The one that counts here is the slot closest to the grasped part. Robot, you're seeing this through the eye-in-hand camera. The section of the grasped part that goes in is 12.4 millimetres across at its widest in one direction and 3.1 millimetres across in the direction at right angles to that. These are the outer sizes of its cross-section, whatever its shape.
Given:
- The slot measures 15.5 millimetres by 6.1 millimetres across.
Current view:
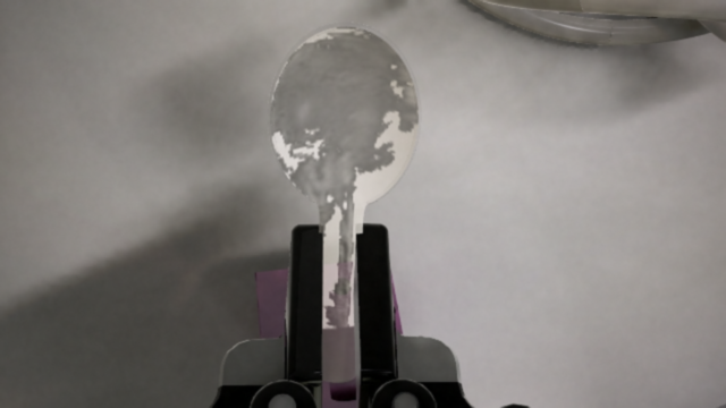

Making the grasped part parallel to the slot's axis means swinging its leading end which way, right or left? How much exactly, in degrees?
0.4° left

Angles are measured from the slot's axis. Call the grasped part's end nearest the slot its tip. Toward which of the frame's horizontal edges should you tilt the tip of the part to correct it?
Toward the top edge

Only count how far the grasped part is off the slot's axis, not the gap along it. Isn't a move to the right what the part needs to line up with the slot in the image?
Yes

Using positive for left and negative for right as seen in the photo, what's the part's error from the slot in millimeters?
+6 mm

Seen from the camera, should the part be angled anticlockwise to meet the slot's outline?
Yes

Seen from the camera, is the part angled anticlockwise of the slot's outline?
No

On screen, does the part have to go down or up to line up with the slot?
Down
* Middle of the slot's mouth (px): [356, 389]
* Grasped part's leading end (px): [335, 379]
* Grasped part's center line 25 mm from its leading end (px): [337, 334]
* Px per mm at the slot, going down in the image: 3.4

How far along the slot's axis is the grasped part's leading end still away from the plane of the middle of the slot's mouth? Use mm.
Hard to tell from nearly end-on: about 0 to 8 mm. A look from the side would help.
